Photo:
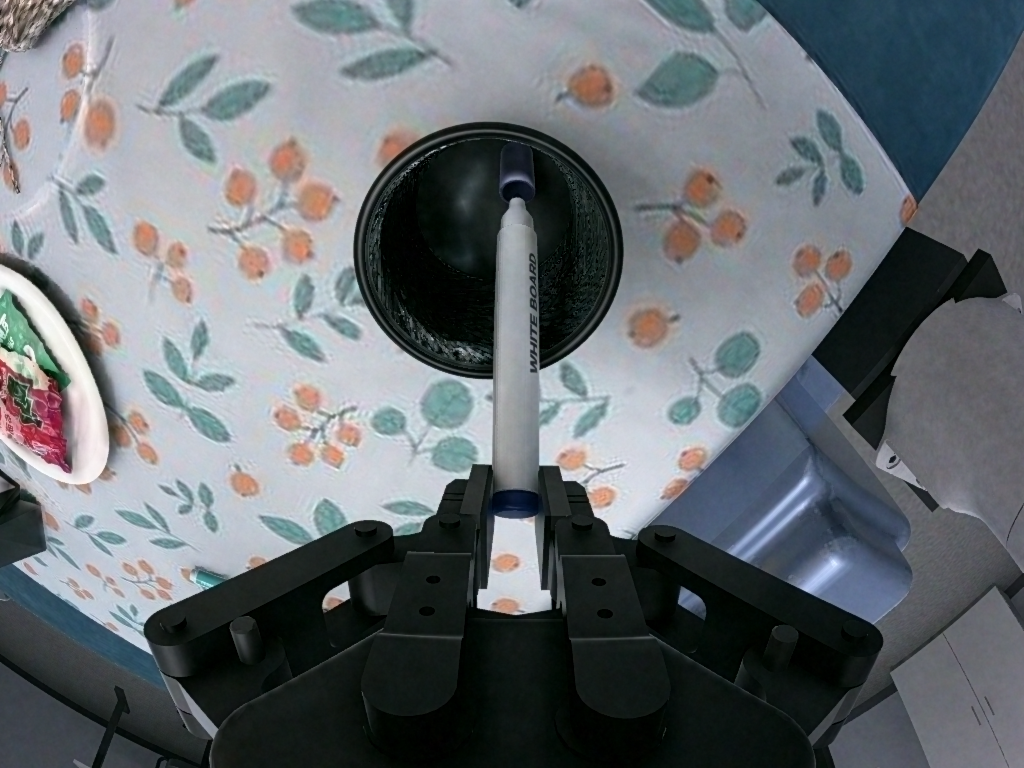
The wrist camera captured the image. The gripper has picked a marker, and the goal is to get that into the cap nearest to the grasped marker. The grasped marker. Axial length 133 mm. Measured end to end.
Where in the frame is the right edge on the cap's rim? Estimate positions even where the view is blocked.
(532, 192)
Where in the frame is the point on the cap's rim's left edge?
(501, 193)
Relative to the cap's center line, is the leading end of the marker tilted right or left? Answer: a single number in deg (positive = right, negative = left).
1
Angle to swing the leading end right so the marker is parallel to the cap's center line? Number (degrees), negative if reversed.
-1
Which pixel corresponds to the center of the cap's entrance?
(517, 192)
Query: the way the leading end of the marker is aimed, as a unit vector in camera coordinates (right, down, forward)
[0.01, -0.89, 0.46]
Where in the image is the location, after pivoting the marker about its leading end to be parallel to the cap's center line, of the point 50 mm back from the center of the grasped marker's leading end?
(518, 285)
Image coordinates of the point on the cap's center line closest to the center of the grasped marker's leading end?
(517, 206)
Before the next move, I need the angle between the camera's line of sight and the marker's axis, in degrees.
41°
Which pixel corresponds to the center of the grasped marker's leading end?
(517, 193)
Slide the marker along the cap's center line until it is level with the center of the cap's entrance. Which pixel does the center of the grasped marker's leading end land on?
(516, 180)
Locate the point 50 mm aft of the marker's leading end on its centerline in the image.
(516, 285)
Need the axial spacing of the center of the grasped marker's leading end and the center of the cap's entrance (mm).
9.1 mm
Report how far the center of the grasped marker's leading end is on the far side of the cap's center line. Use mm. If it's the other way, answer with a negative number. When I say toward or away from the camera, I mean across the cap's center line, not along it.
-7.3
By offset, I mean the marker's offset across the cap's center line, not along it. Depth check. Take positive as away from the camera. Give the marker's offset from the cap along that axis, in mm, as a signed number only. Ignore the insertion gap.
-7.3
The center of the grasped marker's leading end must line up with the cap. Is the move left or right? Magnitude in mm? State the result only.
right, 0.1 mm
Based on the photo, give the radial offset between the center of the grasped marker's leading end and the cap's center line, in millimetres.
7.3 mm
